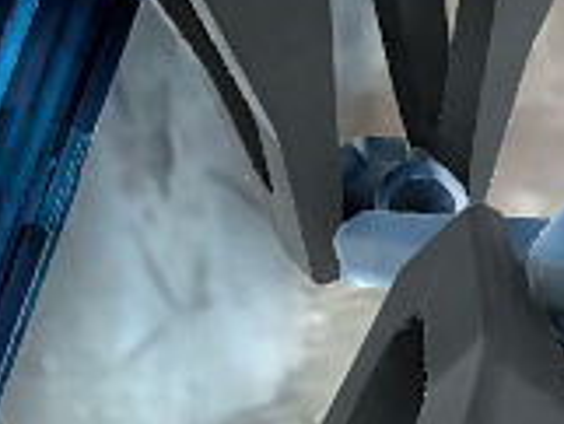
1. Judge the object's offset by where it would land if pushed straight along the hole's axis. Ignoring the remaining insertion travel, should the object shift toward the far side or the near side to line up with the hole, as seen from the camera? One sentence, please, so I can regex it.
It should shift toward the far side.

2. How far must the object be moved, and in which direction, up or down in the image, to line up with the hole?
4.6 mm up

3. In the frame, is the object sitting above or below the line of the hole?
Below

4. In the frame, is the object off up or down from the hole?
down
